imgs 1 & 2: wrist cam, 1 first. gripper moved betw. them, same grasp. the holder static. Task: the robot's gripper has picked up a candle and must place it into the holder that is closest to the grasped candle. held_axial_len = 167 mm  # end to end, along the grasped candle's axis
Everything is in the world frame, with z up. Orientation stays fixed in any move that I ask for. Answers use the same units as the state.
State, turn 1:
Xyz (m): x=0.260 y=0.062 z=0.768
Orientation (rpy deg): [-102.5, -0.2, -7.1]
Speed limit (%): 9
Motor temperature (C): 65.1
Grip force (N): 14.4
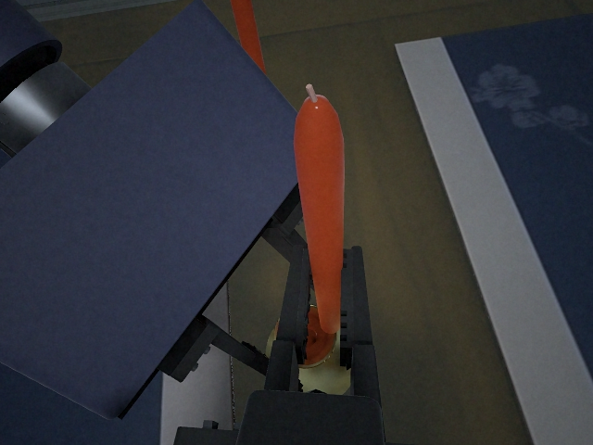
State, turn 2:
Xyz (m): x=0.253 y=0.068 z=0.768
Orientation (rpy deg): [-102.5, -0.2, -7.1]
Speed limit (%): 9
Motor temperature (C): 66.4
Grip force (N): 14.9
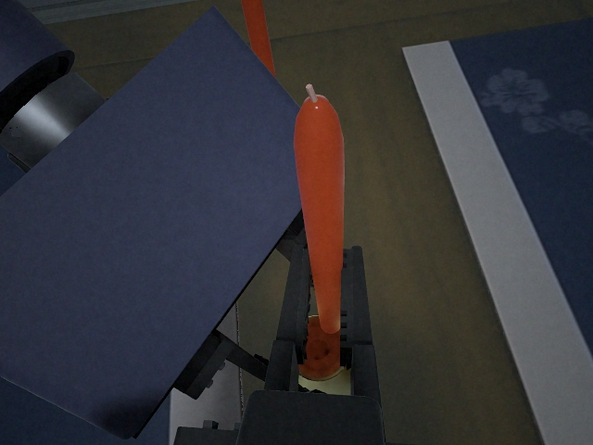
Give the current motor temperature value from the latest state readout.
66.4 C
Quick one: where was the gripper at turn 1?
x=0.260 y=0.062 z=0.768
